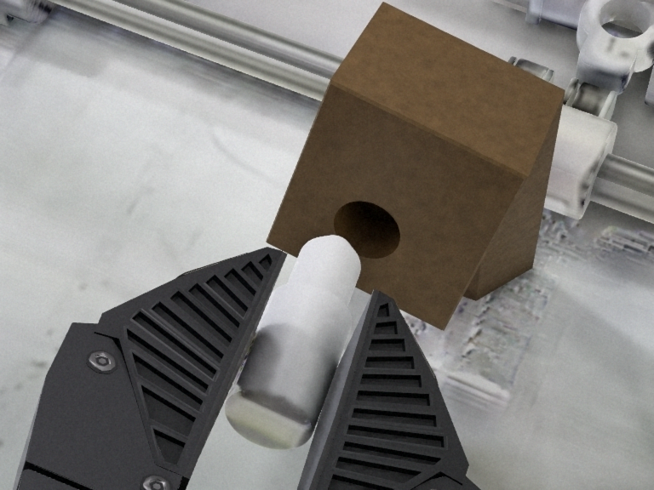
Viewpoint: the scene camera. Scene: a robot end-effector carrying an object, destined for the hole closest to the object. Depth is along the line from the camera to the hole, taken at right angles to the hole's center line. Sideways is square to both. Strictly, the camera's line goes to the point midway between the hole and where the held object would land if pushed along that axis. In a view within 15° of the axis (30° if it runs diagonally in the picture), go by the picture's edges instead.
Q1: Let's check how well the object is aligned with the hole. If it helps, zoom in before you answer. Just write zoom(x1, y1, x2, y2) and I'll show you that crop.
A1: zoom(150, 110, 470, 430)
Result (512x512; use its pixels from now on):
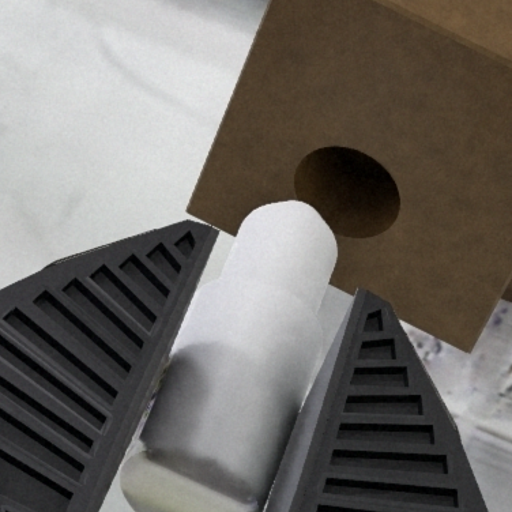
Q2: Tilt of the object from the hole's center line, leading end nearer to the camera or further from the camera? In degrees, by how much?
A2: Nearer, 5 degrees
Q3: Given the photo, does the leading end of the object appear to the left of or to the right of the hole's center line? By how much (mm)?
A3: Left, 4.2 mm
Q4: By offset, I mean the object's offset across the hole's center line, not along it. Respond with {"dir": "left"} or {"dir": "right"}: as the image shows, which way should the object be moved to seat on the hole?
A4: {"dir": "right"}
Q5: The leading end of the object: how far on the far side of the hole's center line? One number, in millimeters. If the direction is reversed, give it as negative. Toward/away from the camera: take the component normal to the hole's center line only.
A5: -4.6
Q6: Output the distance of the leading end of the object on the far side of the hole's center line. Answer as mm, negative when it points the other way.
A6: -4.6
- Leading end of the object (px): (299, 216)
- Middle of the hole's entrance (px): (346, 192)
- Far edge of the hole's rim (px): (326, 229)
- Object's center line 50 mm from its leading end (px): (191, 489)
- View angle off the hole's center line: 41 degrees
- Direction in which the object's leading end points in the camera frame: [0.27, -0.68, 0.68]
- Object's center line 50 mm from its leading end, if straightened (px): (166, 450)
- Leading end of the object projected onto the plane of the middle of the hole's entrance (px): (332, 157)
